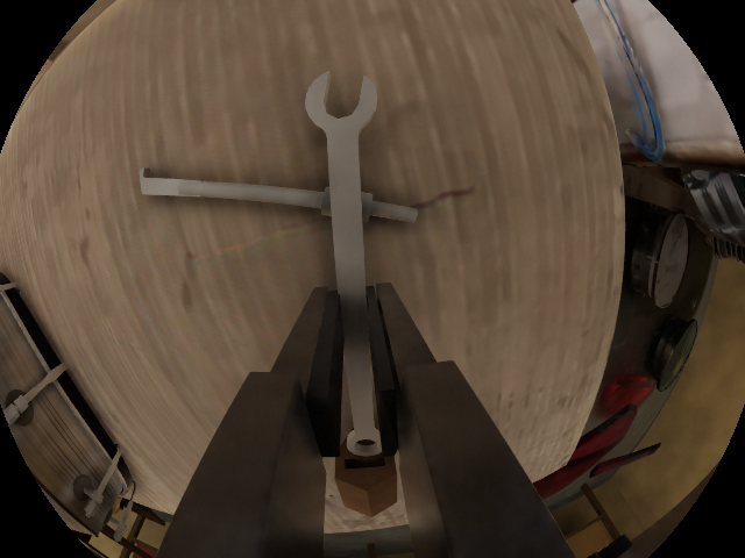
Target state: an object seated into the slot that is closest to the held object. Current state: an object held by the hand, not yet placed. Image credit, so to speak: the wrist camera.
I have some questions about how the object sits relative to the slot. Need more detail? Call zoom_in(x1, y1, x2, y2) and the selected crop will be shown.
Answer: zoom_in(290, 320, 440, 470)
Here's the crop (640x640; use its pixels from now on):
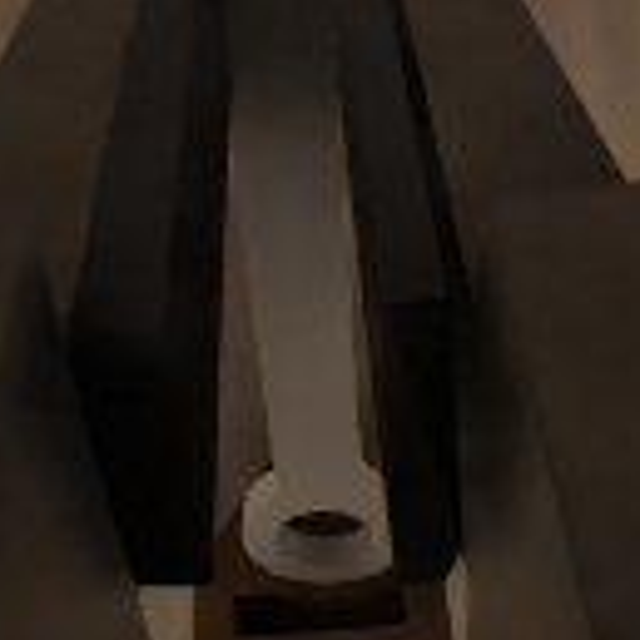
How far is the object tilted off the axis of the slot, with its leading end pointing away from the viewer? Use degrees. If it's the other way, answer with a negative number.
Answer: 1
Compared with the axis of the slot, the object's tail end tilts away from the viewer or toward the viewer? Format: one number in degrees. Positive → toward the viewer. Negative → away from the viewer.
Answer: 1
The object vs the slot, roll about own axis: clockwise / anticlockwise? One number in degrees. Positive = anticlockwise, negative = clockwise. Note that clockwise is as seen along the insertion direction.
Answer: -4
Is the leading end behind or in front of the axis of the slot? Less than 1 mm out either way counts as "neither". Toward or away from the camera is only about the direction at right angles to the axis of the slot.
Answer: behind
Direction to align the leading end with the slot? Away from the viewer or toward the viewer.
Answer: toward
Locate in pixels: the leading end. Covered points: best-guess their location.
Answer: (329, 568)
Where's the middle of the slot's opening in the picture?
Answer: (319, 610)
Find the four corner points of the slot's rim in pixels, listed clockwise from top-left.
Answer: (232, 595), (402, 582), (408, 623), (232, 637)
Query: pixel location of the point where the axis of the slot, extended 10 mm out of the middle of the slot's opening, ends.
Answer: (309, 552)
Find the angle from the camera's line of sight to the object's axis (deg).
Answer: 35 deg
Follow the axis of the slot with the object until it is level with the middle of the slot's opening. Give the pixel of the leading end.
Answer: (331, 580)
